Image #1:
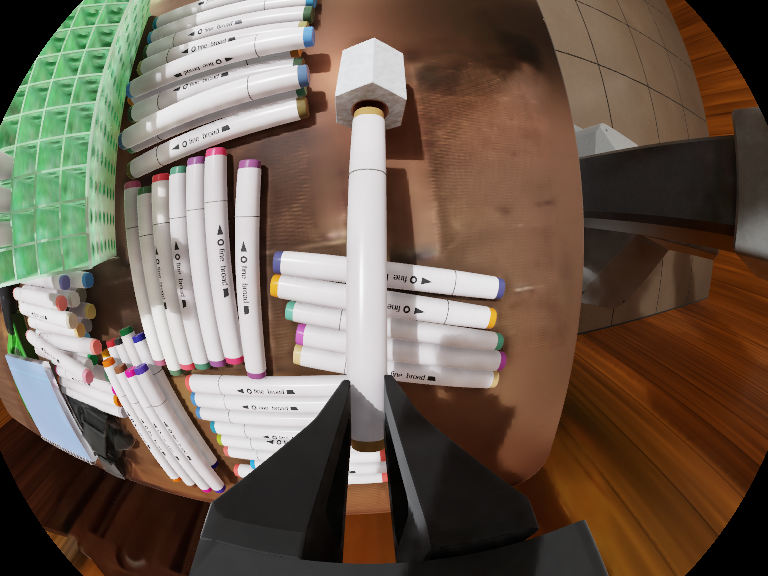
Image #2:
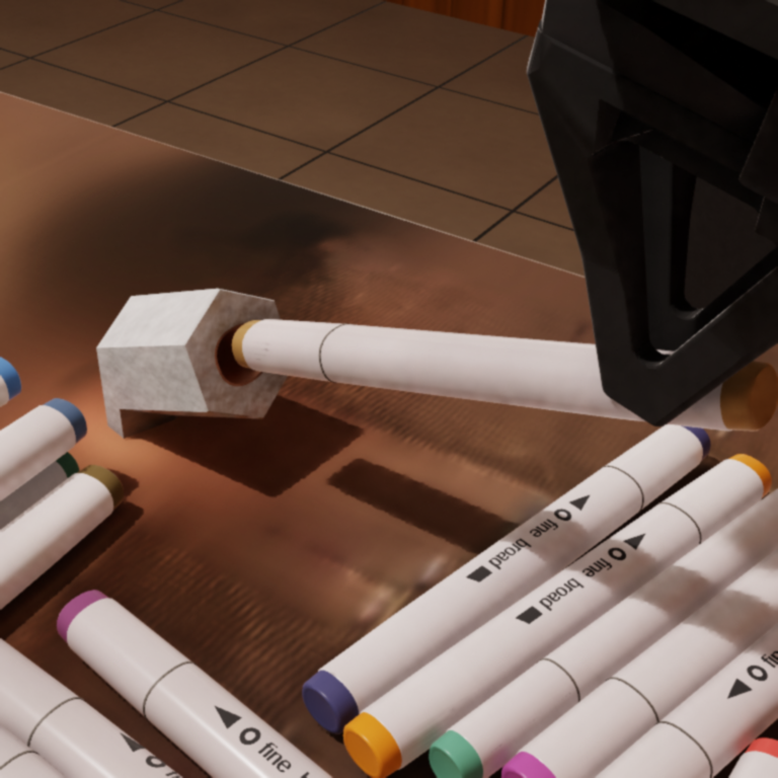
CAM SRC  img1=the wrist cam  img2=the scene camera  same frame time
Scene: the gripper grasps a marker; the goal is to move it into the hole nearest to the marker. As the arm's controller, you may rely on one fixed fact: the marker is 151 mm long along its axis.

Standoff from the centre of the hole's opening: 6 mm
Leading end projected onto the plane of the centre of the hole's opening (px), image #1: (369, 106)
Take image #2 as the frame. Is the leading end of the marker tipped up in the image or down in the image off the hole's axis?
Up
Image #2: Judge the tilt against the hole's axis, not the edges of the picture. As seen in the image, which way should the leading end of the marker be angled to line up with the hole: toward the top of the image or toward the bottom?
bottom
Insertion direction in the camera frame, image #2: [-0.71, -0.01, 0.71]
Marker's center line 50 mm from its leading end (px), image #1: (367, 205)
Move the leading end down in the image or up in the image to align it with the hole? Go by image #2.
Down
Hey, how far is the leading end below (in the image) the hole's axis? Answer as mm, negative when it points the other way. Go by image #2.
-3
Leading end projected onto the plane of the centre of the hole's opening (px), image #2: (236, 343)
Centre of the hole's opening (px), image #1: (369, 111)
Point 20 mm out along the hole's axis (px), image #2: (287, 353)
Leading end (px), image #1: (368, 113)
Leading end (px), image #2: (249, 343)
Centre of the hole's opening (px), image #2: (242, 354)
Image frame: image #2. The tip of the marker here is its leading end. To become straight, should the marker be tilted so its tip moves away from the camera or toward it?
It should be tilted so its tip moves away from the camera.
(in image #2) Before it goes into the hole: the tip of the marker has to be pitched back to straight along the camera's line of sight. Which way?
Away from the lens
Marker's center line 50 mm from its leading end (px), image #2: (381, 357)
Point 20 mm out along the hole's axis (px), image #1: (368, 139)
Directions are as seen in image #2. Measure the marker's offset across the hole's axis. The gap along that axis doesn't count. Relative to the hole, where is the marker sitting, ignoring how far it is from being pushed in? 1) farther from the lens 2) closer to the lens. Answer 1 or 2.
2
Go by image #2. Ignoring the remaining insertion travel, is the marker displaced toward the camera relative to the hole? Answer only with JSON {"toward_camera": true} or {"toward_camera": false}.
{"toward_camera": true}
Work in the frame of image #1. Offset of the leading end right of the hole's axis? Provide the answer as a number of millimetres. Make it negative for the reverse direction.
0
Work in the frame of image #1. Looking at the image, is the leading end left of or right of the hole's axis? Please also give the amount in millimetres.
0 mm
